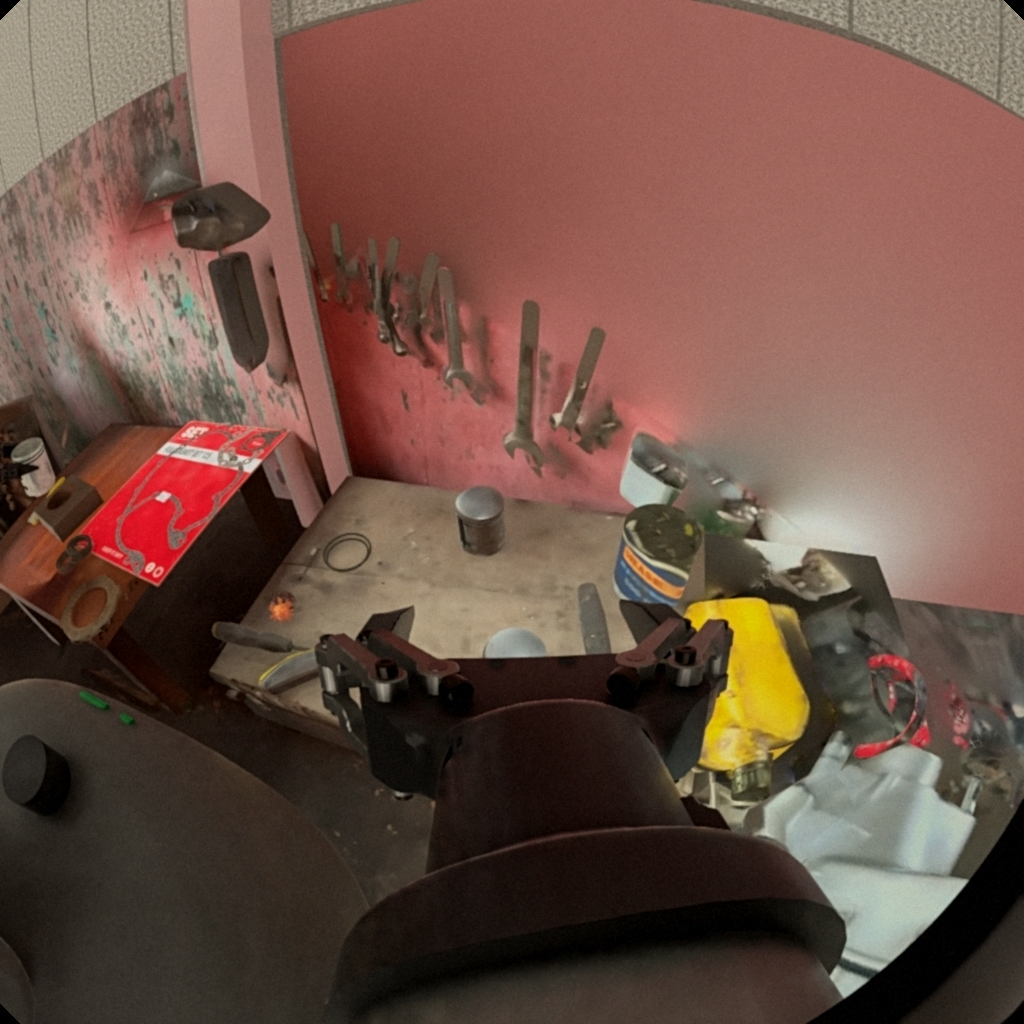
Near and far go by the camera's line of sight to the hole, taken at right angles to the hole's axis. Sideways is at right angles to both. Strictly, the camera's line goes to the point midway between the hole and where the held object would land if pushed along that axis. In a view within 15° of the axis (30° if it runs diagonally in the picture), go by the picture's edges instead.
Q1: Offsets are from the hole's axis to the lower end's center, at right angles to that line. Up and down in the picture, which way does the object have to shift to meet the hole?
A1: Up
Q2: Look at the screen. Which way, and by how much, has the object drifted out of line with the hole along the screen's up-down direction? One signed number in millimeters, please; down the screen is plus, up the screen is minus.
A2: +16.5 mm
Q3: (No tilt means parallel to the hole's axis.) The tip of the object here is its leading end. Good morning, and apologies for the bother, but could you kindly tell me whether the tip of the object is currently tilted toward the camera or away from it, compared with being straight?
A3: Away
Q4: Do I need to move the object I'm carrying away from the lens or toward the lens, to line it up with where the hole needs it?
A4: I need to move it toward the lens.
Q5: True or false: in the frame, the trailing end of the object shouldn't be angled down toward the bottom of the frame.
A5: False
